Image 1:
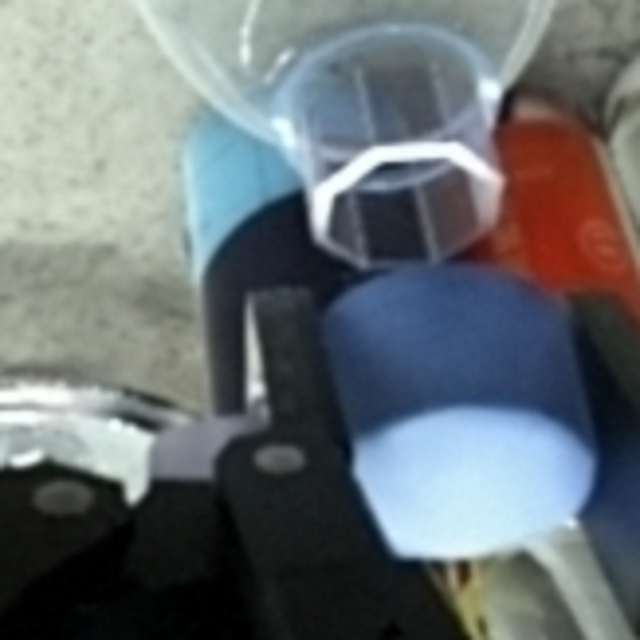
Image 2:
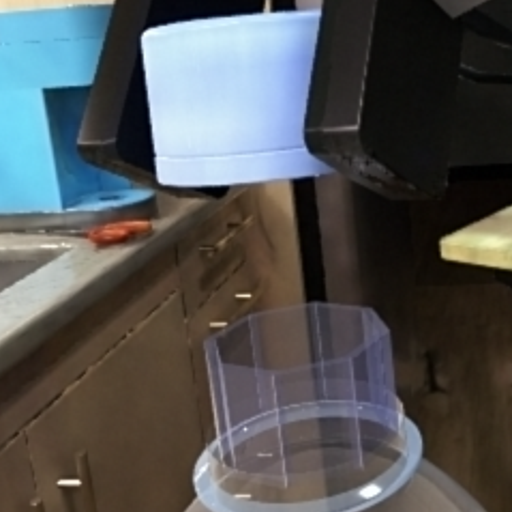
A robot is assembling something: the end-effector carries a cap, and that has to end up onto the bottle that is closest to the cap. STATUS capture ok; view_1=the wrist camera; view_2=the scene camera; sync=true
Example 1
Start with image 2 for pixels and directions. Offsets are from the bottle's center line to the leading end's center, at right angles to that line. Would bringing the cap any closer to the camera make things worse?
No
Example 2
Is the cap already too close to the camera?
No
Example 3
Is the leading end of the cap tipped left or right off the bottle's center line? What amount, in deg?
0.3° right
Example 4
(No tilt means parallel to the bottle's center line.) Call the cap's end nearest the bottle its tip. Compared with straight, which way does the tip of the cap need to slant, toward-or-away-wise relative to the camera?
Away from the camera
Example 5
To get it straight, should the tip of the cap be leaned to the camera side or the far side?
Lean it 4.9° to the far side.
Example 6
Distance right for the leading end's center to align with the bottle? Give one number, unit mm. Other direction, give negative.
0
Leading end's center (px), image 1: [435, 350]
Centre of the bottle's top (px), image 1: [407, 210]
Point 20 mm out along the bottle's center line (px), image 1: [436, 341]
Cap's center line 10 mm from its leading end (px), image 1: [447, 421]
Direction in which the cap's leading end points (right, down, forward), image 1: [0.00, -0.69, 0.72]
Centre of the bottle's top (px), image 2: [296, 335]
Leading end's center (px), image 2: [280, 167]
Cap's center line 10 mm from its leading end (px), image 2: [270, 89]
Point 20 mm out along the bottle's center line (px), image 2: [279, 187]
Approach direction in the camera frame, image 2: [0.07, 0.97, 0.21]
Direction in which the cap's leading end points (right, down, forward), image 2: [0.10, 0.99, 0.13]
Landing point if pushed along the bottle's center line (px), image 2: [299, 330]
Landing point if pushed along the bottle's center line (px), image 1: [403, 202]
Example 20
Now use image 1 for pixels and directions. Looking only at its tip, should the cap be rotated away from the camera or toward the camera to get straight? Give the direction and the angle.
Toward the camera, 4.4°
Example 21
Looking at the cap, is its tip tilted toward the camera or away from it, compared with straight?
away
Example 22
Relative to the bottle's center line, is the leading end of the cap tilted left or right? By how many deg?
2.3° right
